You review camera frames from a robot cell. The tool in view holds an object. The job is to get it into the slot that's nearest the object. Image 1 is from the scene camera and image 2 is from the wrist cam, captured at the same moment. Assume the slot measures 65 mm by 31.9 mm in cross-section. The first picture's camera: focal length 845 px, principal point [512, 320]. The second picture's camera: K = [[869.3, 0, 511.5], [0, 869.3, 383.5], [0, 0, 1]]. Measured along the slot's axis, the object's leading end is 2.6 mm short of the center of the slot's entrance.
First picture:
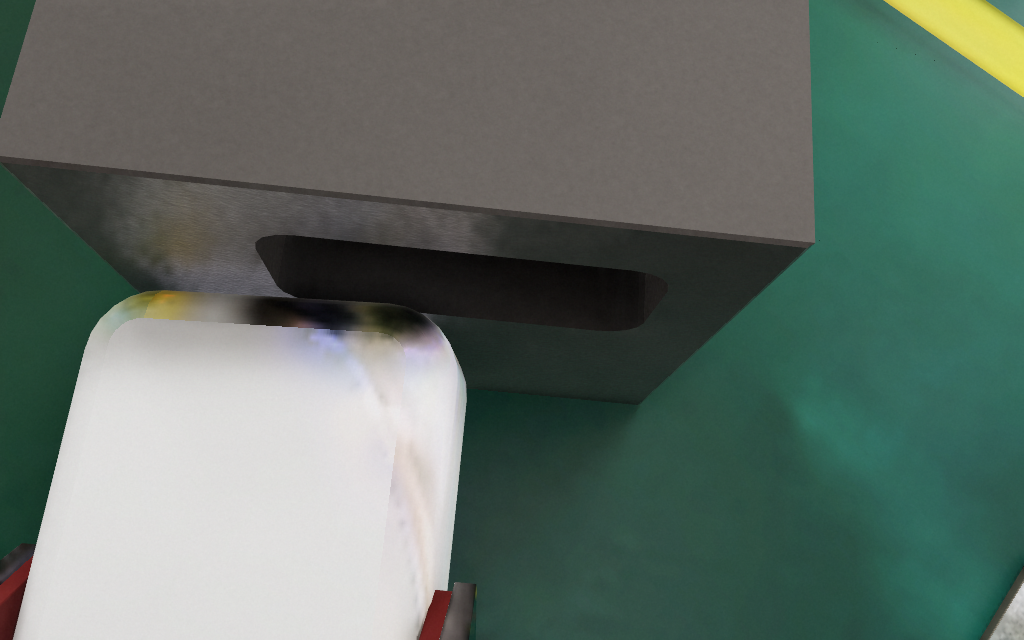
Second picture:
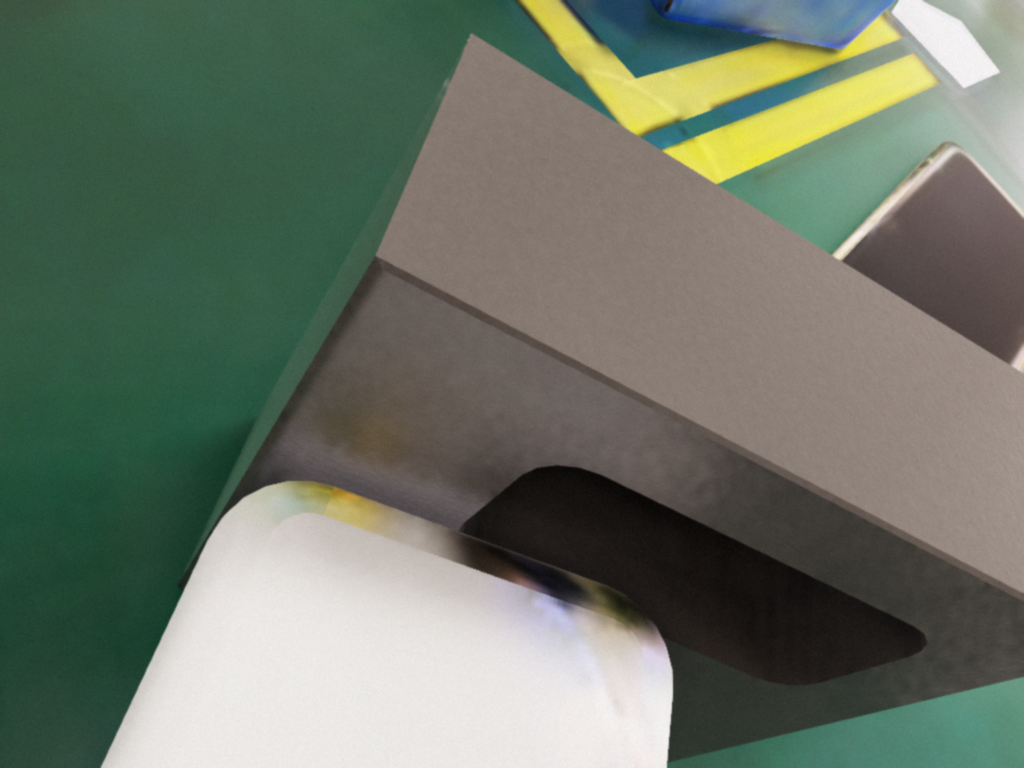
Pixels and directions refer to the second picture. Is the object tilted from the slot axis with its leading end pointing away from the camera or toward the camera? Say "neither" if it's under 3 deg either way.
neither
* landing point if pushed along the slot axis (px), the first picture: [297, 300]
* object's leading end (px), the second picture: [451, 563]
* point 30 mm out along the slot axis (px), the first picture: [443, 468]
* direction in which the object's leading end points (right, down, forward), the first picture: [0.08, -0.95, 0.30]
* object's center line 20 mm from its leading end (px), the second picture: [414, 700]
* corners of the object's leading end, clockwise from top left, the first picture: [128, 282], [422, 299], [443, 342], [190, 326]
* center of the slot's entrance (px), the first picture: [462, 288]
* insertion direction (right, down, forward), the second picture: [0.20, -0.77, 0.61]
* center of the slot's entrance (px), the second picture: [689, 591]
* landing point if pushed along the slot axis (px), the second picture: [455, 548]
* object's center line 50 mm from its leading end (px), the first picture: [246, 601]
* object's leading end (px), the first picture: [295, 314]
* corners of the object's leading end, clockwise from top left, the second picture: [295, 462], [648, 591], [576, 644], [270, 538]
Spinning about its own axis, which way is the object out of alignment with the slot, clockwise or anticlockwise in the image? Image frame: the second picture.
It's out anticlockwise.
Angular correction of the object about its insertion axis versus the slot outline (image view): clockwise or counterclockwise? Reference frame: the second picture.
clockwise
